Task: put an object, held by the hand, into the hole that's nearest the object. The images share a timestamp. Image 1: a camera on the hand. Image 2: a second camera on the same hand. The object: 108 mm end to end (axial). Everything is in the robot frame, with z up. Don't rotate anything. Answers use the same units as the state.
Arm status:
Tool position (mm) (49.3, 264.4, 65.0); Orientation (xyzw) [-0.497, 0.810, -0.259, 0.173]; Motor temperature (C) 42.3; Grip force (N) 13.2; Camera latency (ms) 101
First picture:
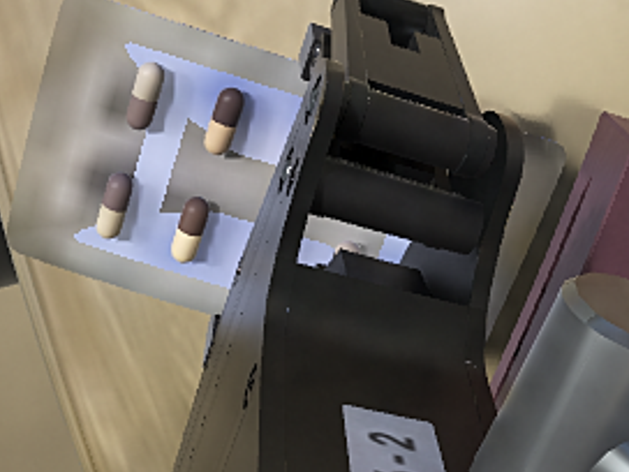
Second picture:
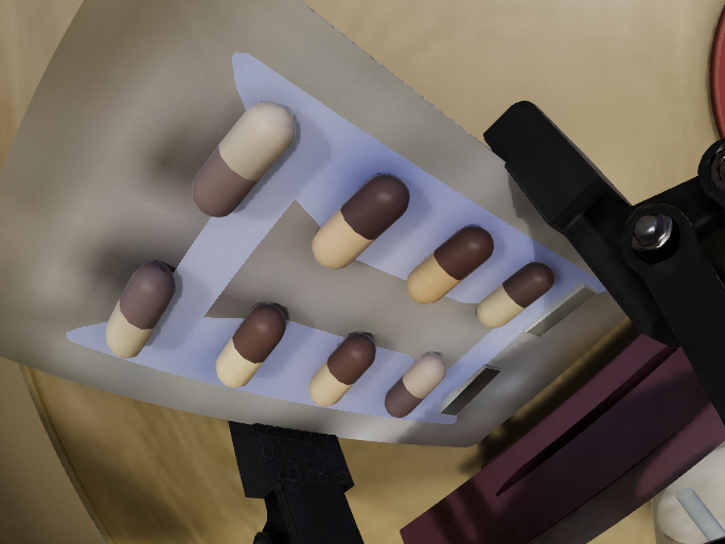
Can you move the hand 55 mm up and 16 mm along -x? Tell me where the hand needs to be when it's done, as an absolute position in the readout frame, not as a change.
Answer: (33.3, 264.4, 120.0)

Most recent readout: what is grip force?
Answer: 13.2 N
